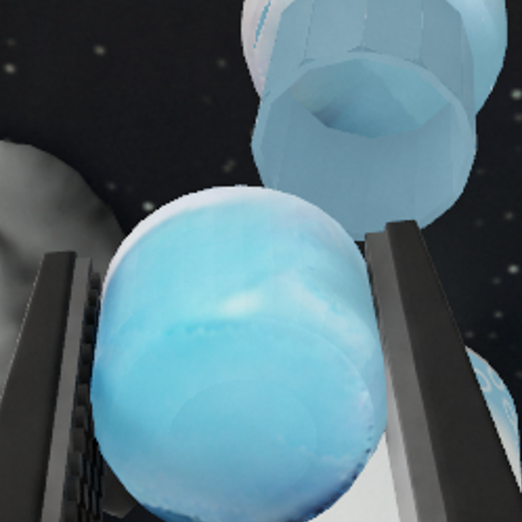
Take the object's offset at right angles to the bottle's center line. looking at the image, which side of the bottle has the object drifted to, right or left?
left

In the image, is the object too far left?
Yes

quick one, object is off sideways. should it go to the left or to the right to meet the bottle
to the right

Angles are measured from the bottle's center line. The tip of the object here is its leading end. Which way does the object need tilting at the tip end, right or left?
Right

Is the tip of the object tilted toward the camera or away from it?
away

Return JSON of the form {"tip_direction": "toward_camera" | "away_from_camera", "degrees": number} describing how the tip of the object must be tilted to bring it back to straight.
{"tip_direction": "toward_camera", "degrees": 8.0}

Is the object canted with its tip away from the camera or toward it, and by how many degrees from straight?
Tip away from the camera, 8.0°

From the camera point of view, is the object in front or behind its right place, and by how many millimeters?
Behind, 20 mm

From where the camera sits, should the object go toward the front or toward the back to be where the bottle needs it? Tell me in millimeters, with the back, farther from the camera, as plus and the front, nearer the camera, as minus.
-20 mm
